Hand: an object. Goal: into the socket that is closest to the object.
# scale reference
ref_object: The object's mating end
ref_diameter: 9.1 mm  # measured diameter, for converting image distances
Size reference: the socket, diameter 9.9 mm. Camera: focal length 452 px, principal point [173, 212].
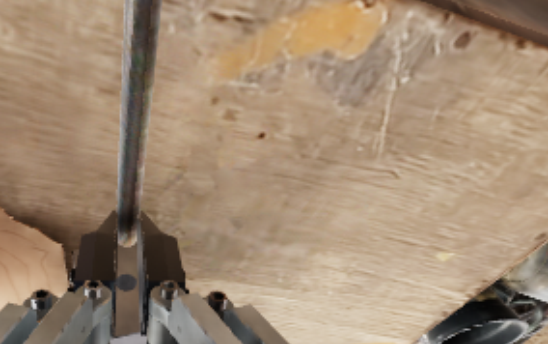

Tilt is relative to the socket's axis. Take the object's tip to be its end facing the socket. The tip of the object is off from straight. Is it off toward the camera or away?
away

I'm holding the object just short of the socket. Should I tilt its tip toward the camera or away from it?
Toward the camera.

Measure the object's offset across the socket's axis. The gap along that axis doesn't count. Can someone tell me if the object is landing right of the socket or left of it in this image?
It's landing left of it.

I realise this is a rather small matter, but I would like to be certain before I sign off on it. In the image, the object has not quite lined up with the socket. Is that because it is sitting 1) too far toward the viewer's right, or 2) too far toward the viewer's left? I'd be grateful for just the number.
2
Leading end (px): [126, 239]
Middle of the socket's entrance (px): [126, 282]
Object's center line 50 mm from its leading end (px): [132, 157]
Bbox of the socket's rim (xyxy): [115, 274, 136, 291]
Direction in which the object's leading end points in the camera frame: [-0.12, 0.61, 0.79]
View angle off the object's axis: 34°
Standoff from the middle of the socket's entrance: 0.0282 m
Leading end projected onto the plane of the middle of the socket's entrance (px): [123, 279]
